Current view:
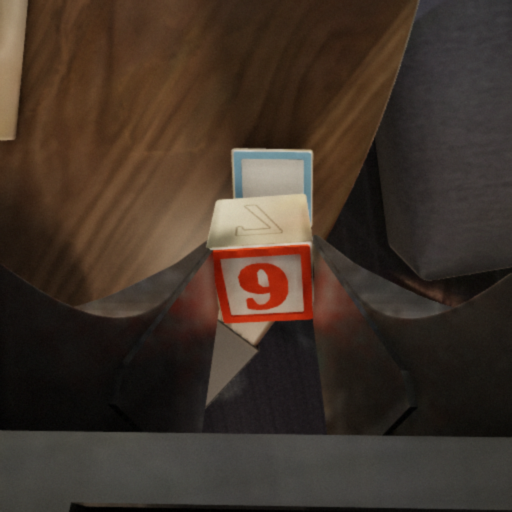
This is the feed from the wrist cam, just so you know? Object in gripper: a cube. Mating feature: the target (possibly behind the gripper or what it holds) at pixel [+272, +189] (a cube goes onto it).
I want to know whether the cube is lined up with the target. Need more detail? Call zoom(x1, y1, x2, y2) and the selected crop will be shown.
zoom(120, 130, 380, 390)
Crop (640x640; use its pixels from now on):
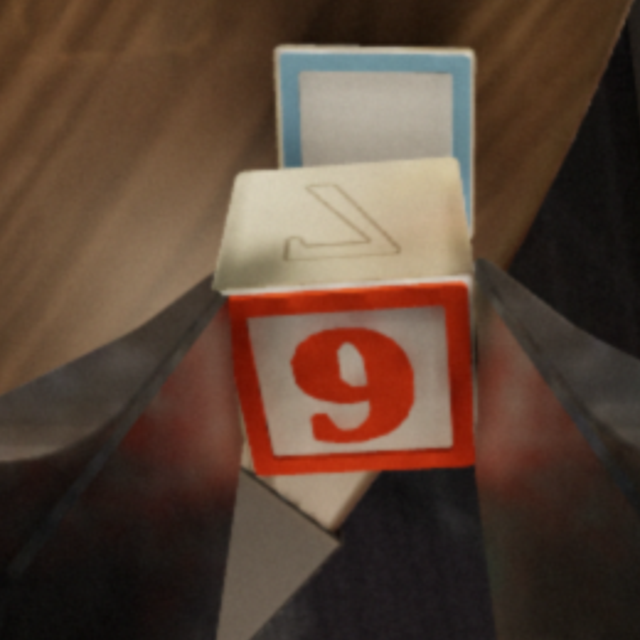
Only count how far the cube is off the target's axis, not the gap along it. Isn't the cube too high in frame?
No
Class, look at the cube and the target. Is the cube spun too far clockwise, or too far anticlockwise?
anticlockwise
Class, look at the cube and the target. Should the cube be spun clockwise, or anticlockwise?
clockwise
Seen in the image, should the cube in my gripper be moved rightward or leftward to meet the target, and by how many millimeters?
Rightward, 2.9 mm
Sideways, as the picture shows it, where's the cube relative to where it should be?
Too far left
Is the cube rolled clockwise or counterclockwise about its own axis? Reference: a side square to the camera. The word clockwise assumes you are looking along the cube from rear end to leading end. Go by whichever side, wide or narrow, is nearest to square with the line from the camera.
Counterclockwise
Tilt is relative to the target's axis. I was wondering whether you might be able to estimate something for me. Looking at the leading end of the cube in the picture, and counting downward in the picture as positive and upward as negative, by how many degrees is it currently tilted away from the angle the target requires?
-21.2°
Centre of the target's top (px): [376, 146]
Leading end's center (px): [356, 254]
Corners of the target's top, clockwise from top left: [279, 51], [476, 51], [469, 237], [282, 237]
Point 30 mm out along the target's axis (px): [380, 180]
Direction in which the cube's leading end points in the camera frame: [0.03, -0.61, 0.79]
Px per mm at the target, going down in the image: 6.7
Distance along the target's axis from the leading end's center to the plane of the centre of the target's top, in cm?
Unclear when looking along the axis: about 1.00 to 2.80 cm. A look from the side would settle it.
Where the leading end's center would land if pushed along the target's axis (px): [356, 232]
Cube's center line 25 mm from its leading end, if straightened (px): [355, 303]
